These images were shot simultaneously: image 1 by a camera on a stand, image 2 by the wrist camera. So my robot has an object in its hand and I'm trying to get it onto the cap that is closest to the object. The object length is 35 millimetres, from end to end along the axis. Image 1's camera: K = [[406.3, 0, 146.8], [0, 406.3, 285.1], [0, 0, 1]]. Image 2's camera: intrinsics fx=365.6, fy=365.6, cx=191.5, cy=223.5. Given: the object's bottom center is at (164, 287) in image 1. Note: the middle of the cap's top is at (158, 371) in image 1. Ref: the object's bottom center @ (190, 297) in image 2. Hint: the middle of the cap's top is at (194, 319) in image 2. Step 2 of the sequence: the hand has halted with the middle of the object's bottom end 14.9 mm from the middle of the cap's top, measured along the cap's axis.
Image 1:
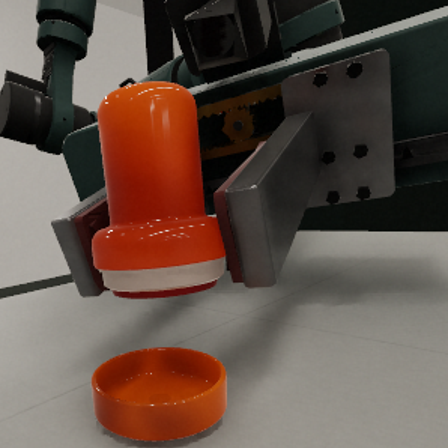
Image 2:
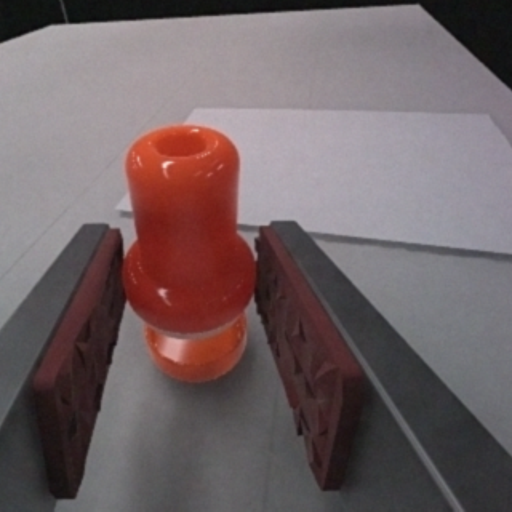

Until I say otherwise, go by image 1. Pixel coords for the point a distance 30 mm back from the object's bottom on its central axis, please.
(147, 124)
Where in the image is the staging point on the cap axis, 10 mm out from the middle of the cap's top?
(154, 320)
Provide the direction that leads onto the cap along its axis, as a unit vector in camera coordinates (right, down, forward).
[0.07, 0.97, 0.21]
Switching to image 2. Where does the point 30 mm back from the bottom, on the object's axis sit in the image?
(183, 173)
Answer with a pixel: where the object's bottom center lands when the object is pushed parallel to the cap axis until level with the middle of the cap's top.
(197, 339)
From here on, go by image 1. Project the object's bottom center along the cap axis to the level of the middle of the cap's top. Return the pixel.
(169, 359)
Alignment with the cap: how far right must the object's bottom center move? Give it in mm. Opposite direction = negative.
-2.3
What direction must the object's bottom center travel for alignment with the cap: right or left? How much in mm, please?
left, 2.3 mm
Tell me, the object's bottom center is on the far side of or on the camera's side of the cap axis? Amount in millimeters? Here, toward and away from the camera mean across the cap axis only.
far side, 5.2 mm
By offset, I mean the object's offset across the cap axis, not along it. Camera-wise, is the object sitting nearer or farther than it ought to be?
farther
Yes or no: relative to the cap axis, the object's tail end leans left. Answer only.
yes
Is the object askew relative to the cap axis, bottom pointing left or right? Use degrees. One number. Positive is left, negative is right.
-2
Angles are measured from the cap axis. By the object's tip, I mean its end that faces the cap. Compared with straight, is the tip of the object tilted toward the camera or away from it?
The tip is tilted 3° toward the camera.
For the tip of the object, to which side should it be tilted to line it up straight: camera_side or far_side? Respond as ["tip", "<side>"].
["tip", "far_side"]
